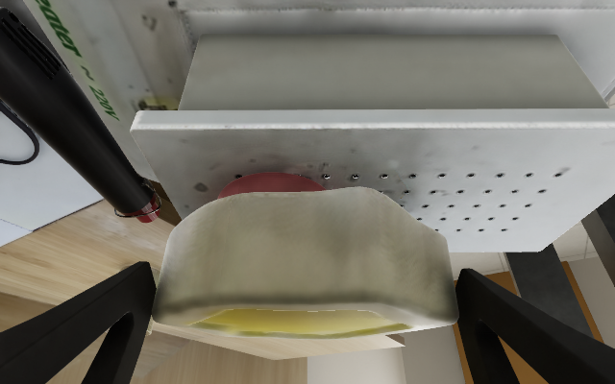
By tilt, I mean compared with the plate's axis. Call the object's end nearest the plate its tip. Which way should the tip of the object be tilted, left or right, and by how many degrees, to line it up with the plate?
Left, 2 degrees

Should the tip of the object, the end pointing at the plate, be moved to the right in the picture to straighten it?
No

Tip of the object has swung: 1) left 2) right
2

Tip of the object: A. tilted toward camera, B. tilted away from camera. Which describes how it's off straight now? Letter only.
A

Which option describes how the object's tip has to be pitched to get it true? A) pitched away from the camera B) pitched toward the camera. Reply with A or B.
A

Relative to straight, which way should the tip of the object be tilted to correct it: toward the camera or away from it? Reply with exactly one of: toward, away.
away

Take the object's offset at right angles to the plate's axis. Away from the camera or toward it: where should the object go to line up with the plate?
Away from it

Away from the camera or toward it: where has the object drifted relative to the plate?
Toward it

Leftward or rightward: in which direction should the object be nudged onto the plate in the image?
Rightward

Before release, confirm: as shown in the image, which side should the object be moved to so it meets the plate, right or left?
Right
